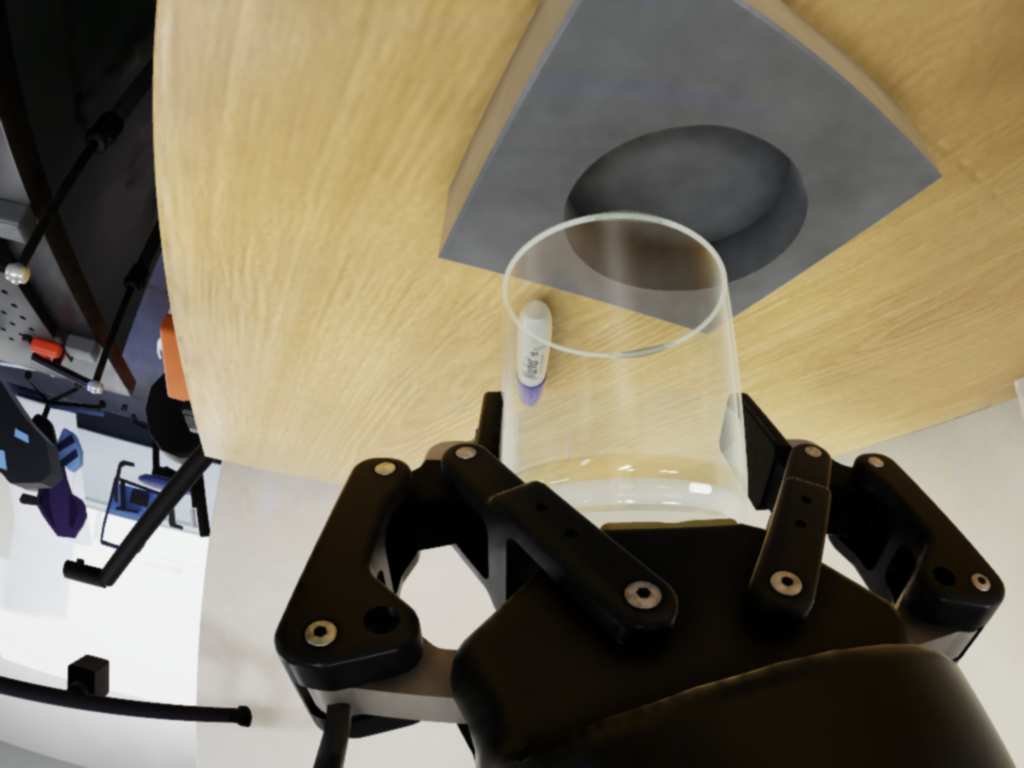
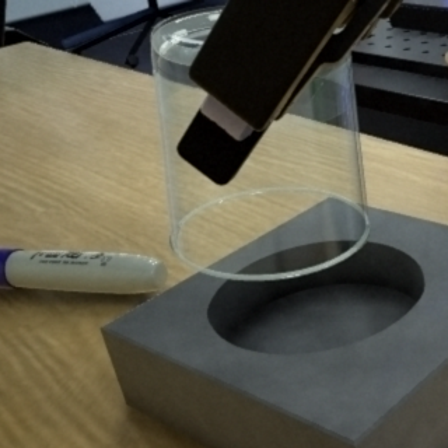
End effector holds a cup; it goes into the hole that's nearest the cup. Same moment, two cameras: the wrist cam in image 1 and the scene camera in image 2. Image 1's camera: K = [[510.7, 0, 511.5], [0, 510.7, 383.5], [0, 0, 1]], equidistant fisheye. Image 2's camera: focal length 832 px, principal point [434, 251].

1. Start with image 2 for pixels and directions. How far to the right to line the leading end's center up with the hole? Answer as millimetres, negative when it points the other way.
+12.9

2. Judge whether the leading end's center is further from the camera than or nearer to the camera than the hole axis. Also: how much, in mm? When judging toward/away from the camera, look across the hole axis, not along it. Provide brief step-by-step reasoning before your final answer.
Image 2: leading end at [272, 233], hole at [317, 291]
Image 1: leading end at [616, 293], hole at [689, 222]
Let g be the gap along the axis, d the offset away from image 2's camera, and s the offset to the right in image 2
s ≈ -12.9 mm
In image 2 it looks 27.7 mm out along the axis: 0.87 g + 0.49 d + 0.01 s = 27.7
In image 1 it looks -30.8 mm across the axis (right is positive): -1.0 d - 0.09 s = -30.8
Solving: g = 14.0 mm, d = 32.0 mm
So: 32.0 mm further

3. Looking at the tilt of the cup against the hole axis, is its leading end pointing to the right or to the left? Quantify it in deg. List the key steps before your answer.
Leading end at [272, 233]
30 mm back along its center line: [265, 167]
If it were straight, that would be at [258, 167]
The difference has a component of 7.2 px to the right
At about 2.52 px/mm, that's 7.2 / 2.52 = 2.9 mm
Its back end leans asin(2.9 / 30) = 6° that way, so its leading end points to the left
So: 6° left

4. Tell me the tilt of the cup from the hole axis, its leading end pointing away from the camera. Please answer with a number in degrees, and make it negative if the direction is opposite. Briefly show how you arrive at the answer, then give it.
If it were straight, the cup would be seen about 65° from end-on
It's seen about 63° from end-on
Its back end leans 65 - 63 = 2° nearer to the camera, so its leading end points further from the camera
So: +2
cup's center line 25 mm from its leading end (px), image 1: [619, 351]
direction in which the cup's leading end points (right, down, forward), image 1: [0.06, -0.88, 0.47]
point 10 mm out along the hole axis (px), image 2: [312, 269]
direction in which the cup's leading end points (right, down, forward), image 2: [0.00, 0.88, 0.48]
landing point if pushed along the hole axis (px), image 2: [278, 261]
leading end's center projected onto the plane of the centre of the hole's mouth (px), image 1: [614, 262]
